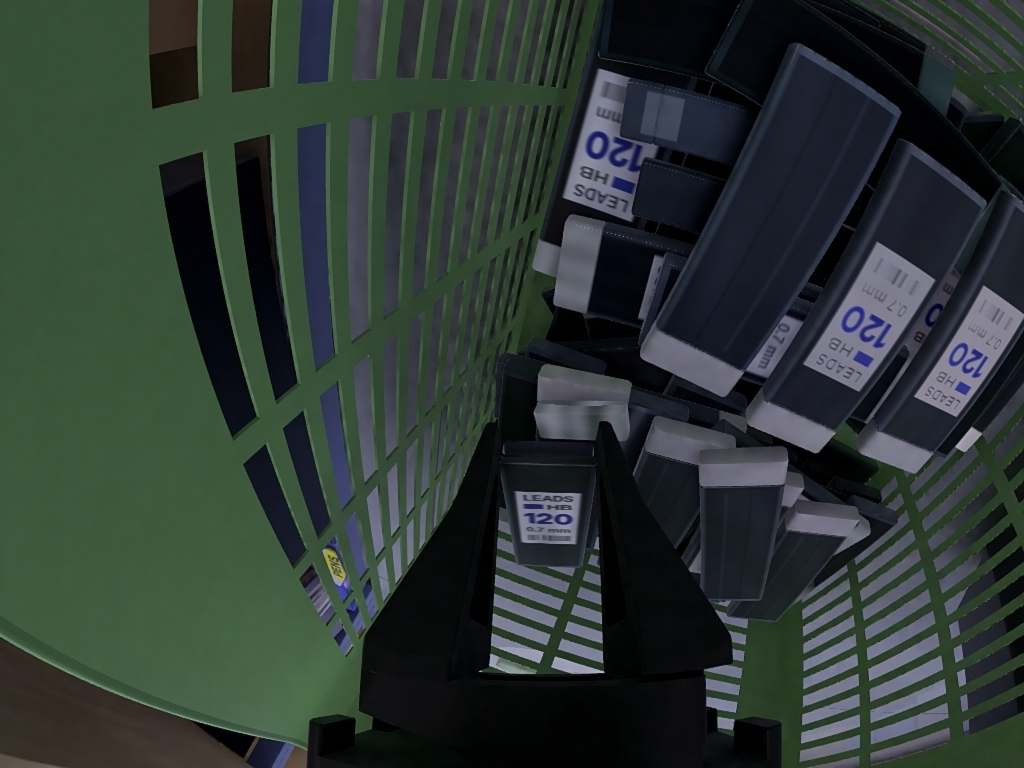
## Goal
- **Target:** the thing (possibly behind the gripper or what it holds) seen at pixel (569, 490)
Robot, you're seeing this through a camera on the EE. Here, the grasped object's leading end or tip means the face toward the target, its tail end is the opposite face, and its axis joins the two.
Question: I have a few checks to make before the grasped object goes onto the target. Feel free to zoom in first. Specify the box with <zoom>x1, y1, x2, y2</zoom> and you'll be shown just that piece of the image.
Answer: <zoom>400, 350, 730, 680</zoom>
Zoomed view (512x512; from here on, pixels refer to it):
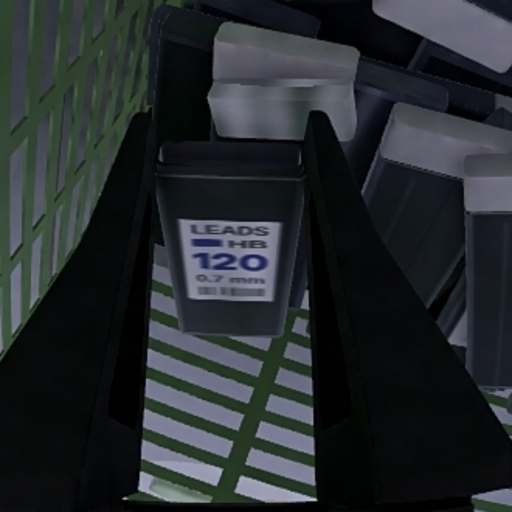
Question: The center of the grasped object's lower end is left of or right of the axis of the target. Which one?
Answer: left
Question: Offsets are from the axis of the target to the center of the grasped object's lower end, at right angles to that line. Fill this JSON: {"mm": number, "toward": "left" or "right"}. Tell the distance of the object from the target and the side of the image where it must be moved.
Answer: {"mm": 5.5, "toward": "right"}
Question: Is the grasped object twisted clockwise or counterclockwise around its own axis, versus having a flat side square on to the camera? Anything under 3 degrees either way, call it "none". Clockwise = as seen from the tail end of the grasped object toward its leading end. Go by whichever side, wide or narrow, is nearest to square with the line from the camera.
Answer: none
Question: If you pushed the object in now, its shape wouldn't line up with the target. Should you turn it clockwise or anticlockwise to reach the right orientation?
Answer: Turn it clockwise.
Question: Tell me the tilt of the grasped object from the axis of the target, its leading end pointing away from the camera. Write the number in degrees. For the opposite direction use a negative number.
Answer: -5
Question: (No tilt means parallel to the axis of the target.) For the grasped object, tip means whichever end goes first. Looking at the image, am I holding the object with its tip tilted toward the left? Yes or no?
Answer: Yes
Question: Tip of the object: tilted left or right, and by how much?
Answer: Left by 14°
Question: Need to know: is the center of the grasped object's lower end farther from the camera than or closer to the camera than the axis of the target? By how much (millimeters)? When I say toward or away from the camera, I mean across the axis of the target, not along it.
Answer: closer, 1.1 mm
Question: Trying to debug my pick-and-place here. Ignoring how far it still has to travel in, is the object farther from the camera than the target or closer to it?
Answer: Closer
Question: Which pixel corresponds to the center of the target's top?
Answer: x=262, y=218
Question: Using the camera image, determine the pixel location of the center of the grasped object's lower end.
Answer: x=232, y=244
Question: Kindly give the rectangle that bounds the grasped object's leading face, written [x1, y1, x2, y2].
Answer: [154, 136, 307, 314]
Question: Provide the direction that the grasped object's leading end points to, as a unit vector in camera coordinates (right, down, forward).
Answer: [0.09, -0.72, 0.69]
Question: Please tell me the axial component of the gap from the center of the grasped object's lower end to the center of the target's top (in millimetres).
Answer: 12.0 mm
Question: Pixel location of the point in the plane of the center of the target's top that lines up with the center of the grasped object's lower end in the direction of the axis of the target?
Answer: x=244, y=210
